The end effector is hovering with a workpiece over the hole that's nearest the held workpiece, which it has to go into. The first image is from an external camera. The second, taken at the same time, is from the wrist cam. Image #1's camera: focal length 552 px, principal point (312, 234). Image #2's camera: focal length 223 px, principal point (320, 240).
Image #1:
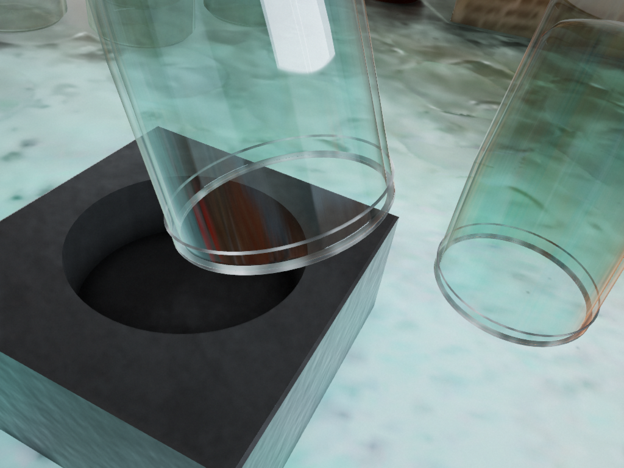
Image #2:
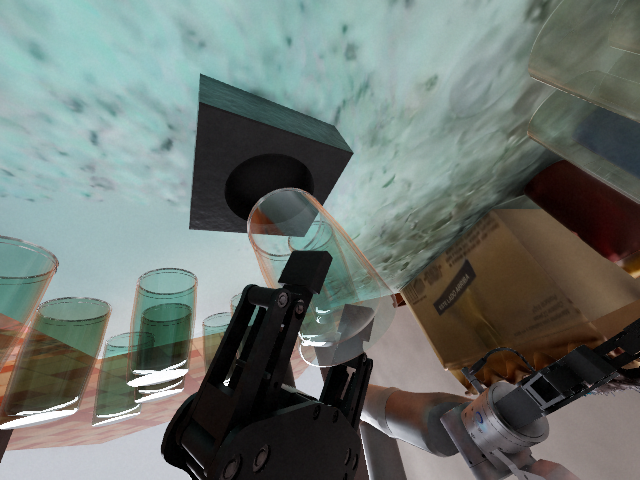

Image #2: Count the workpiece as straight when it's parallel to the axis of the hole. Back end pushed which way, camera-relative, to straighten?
Away from the camera.
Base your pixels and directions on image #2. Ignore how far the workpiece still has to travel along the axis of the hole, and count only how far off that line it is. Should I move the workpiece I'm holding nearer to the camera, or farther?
I should move it nearer.
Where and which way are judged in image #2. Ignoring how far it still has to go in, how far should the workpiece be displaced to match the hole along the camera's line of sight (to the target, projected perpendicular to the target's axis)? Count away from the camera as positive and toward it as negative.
-26 mm
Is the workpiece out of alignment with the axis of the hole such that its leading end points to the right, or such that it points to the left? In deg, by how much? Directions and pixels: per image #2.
Left, 8 degrees
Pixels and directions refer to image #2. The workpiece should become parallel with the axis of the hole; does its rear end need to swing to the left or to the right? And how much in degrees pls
Left, 8 degrees
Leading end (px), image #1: (283, 206)
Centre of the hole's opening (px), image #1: (190, 242)
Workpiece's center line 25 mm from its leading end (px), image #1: (261, 125)
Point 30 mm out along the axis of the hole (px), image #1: (188, 152)
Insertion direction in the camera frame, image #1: [-0.12, 0.77, 0.63]
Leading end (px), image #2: (286, 224)
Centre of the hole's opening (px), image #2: (272, 194)
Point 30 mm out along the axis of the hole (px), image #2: (279, 221)
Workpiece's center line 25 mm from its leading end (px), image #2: (295, 239)
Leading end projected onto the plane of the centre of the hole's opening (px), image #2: (283, 215)
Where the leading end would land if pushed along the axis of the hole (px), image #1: (279, 236)
